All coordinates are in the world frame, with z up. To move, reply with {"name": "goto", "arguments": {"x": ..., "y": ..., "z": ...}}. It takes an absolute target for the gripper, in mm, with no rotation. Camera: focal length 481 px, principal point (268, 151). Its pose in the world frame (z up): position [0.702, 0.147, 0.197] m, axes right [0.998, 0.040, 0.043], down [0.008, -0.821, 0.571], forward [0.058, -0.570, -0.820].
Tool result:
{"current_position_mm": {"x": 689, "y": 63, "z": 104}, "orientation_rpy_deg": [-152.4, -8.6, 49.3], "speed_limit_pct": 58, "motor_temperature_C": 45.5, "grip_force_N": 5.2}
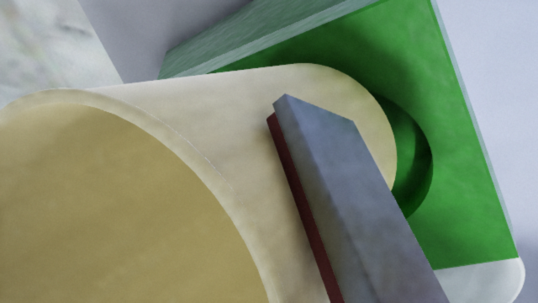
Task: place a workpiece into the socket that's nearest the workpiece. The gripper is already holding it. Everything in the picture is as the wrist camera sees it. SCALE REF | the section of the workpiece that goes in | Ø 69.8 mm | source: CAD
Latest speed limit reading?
58%
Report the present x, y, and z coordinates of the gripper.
{"x": 689, "y": 63, "z": 104}
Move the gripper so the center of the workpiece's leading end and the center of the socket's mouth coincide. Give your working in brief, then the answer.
Now at {"x": 689, "y": 63, "z": 104}
Move by {"x": 15, "y": -11, "z": -6}
x: 689 + 15 = 704
y: 63 - 11 = 52
z: 104 - 6 = 98
Answer: {"name": "goto", "arguments": {"x": 704, "y": 52, "z": 98}}
